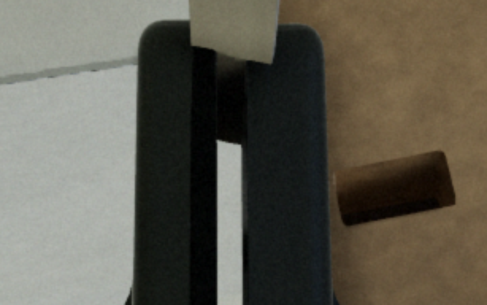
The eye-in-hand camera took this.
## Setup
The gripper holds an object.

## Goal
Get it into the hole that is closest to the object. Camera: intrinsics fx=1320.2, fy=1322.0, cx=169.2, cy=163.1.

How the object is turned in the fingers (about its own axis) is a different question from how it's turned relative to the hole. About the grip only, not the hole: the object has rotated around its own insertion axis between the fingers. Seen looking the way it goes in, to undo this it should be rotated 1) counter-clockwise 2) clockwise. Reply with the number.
1

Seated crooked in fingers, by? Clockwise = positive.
+12°

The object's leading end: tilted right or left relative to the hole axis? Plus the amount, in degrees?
6° left

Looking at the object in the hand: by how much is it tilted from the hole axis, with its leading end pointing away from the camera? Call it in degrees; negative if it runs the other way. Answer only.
1

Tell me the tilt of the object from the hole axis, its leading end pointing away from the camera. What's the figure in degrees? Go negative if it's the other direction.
1

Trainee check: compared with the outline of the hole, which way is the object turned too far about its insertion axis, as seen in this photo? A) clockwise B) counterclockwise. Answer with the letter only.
A

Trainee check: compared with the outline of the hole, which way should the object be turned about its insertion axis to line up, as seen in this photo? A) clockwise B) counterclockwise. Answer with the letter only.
B

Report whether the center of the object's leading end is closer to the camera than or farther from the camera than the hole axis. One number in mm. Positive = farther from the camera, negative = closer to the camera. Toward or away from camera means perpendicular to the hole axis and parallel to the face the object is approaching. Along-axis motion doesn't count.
5.7

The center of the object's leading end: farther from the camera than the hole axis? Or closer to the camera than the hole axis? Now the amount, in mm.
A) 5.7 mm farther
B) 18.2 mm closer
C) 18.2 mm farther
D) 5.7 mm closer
A

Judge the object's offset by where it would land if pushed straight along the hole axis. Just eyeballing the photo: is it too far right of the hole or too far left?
It's too far left.

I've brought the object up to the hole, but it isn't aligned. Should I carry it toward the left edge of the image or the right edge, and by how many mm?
The right edge, 14.6 mm
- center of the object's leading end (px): (230, 137)
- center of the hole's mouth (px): (393, 188)
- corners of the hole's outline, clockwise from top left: (331, 171), (444, 149), (457, 204), (343, 227)
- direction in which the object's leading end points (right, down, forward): [0.03, 0.32, 0.95]
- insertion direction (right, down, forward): [0.15, 0.32, 0.94]
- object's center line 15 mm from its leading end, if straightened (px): (212, 76)
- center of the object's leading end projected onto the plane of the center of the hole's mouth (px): (235, 153)
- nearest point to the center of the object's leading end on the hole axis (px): (394, 172)
